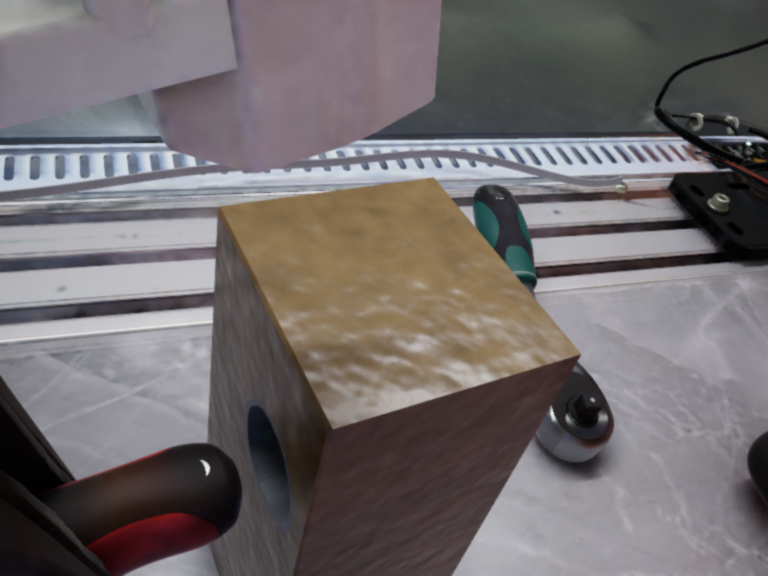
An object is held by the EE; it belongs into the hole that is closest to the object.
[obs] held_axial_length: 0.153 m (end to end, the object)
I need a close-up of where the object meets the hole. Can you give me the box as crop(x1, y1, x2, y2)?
crop(60, 296, 340, 576)
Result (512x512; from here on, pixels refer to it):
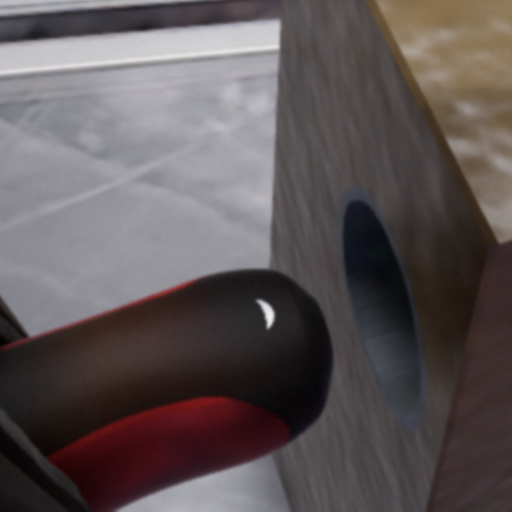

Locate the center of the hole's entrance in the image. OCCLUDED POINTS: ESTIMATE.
(379, 306)

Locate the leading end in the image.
(324, 331)

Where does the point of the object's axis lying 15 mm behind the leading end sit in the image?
(187, 382)

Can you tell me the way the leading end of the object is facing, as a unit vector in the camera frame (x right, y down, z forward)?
[0.89, -0.26, 0.38]

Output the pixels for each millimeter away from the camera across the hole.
2.4

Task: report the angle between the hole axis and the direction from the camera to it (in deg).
76

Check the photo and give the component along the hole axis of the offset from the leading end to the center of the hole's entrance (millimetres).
4.0

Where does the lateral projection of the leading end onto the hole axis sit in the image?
(342, 317)

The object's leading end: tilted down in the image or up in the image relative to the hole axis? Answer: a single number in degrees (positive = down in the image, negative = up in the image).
-3

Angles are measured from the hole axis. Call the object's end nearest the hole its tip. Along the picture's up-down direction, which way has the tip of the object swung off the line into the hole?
Upward

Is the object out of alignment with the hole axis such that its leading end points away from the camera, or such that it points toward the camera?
Toward

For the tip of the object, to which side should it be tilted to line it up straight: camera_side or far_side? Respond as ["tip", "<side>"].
["tip", "far_side"]

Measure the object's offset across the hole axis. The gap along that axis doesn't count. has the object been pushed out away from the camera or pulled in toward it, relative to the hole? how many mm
pushed out away from the camera, 10.3 mm

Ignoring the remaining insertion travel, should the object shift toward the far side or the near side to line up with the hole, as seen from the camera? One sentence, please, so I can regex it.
It should shift toward the near side.
